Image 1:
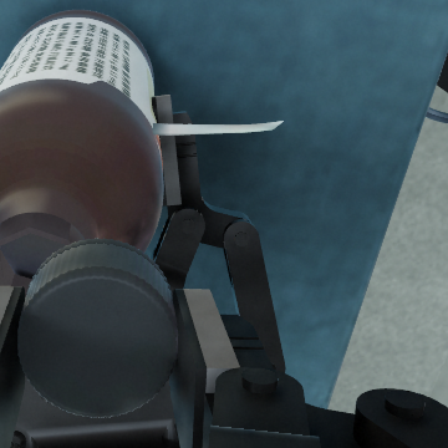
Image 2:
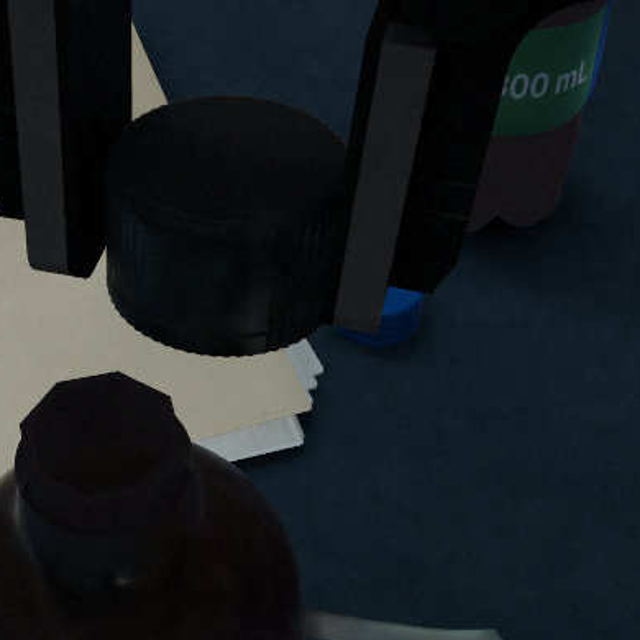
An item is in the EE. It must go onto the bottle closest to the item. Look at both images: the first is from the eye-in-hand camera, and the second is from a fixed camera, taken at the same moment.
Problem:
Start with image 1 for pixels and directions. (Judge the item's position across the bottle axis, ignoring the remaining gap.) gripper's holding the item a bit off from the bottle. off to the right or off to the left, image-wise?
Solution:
to the right
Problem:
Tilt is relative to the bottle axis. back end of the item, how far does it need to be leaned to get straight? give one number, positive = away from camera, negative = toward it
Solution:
+9°
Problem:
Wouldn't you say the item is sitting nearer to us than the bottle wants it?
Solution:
Yes
